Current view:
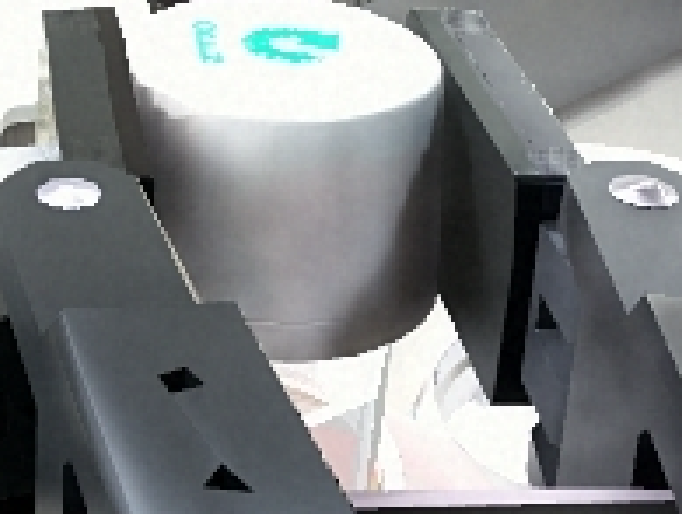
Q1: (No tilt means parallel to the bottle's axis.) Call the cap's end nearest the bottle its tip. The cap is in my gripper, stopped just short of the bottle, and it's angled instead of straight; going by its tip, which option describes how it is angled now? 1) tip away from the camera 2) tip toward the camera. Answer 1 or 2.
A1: 2
